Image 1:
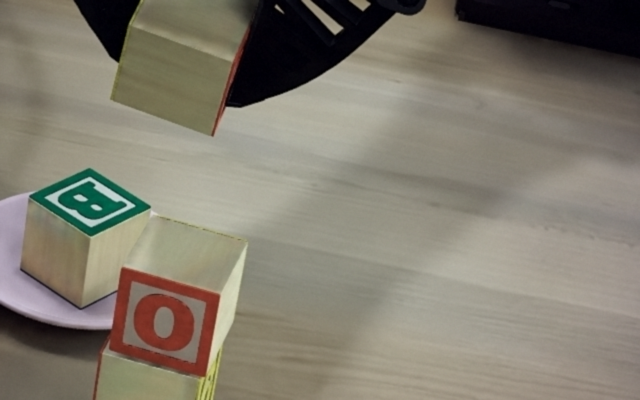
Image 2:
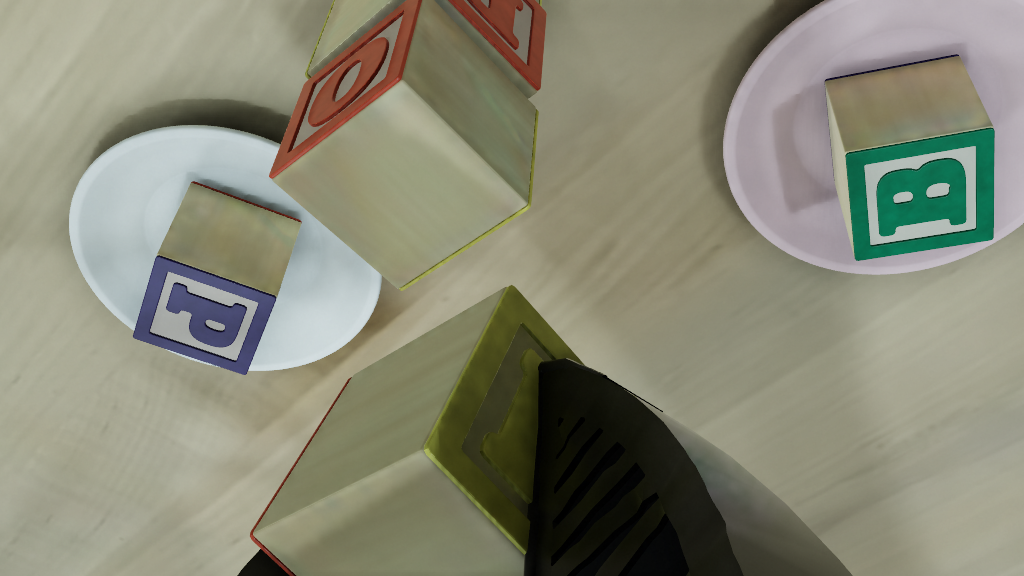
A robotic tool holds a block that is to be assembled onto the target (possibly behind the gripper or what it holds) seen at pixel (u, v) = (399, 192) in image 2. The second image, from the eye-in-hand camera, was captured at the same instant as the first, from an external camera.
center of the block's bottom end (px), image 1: [176, 86]
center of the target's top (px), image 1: [185, 253]
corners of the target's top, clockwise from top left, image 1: [152, 212], [249, 240], [220, 295], [120, 267]
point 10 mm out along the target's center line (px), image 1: [190, 224]
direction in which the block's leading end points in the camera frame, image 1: [-0.24, 0.67, 0.70]
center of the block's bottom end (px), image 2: [500, 411]
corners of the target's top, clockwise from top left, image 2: [265, 177], [398, 75], [532, 208], [400, 293]
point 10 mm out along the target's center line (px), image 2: [390, 231]
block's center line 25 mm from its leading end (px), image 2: [433, 556]
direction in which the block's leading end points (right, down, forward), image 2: [0.29, -0.57, 0.77]
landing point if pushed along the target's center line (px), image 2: [519, 206]
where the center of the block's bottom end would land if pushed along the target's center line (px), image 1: [155, 217]
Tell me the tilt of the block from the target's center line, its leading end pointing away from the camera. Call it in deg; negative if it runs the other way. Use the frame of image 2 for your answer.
+2
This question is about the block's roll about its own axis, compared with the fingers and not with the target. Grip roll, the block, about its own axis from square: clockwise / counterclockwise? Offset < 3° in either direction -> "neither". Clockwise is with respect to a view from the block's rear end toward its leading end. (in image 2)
neither
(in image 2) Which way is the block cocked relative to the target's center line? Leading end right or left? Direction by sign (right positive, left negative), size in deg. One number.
+14
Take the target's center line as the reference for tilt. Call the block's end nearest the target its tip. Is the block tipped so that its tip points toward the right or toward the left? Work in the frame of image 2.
Its tip points toward the right.
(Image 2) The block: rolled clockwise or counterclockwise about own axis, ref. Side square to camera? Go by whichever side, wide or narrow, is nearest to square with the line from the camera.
clockwise
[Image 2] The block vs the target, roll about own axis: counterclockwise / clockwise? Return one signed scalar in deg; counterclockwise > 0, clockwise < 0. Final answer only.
+2
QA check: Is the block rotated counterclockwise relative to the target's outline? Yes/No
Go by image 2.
Yes
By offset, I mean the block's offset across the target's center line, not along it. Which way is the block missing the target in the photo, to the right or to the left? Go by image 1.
It's missing it to the left.
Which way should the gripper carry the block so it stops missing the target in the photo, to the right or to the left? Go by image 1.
It should carry it to the right.
